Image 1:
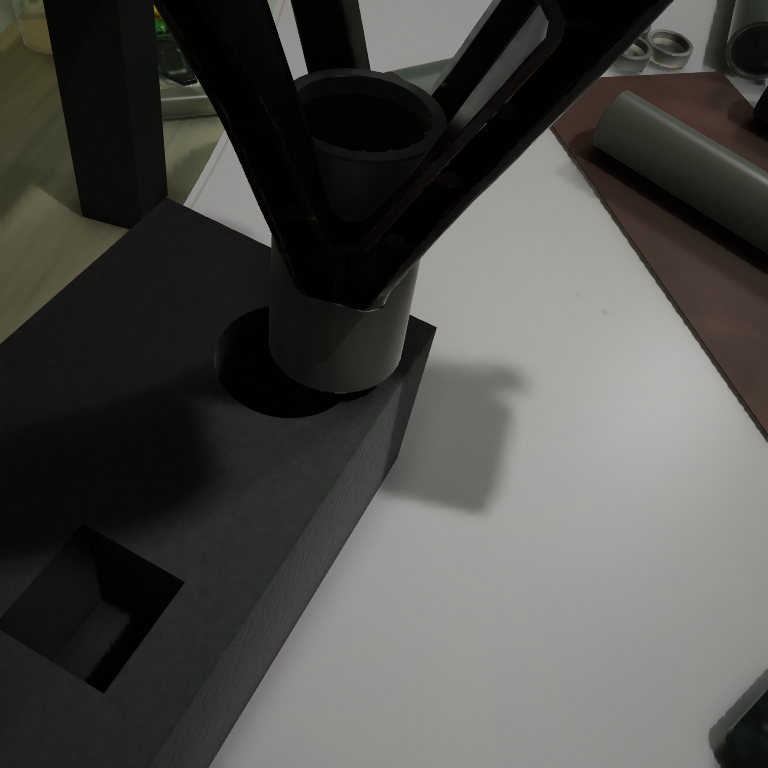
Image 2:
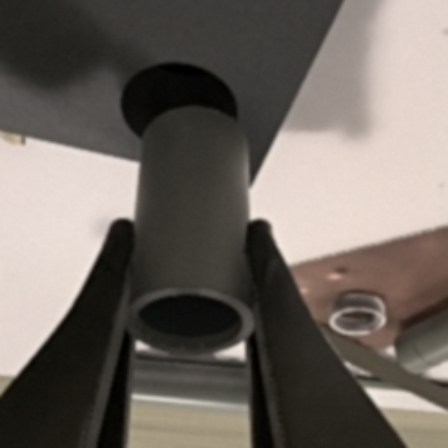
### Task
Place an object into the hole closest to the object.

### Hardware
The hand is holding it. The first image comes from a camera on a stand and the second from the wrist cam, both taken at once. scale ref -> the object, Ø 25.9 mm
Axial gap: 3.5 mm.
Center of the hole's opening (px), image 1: (287, 358)
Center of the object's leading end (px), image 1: (335, 343)
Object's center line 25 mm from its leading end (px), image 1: (347, 243)
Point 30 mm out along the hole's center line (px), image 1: (297, 246)
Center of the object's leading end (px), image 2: (194, 147)
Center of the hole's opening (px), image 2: (178, 111)
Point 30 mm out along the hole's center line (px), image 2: (164, 208)
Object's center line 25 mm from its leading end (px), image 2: (191, 225)
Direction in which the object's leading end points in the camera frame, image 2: [0.03, -0.80, 0.60]
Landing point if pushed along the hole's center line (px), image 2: (195, 137)
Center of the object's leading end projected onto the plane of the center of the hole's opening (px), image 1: (333, 355)
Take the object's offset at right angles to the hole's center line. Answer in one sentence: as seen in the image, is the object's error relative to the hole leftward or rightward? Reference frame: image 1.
Its error is rightward.
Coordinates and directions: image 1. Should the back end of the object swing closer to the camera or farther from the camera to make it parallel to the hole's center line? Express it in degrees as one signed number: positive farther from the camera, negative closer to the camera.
-4
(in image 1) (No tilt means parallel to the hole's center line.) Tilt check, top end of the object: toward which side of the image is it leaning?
Left
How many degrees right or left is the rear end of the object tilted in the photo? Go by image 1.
2° left.
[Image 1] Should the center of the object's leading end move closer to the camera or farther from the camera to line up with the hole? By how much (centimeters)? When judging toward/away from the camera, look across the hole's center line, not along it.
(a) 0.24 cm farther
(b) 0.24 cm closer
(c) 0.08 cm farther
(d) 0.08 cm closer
b
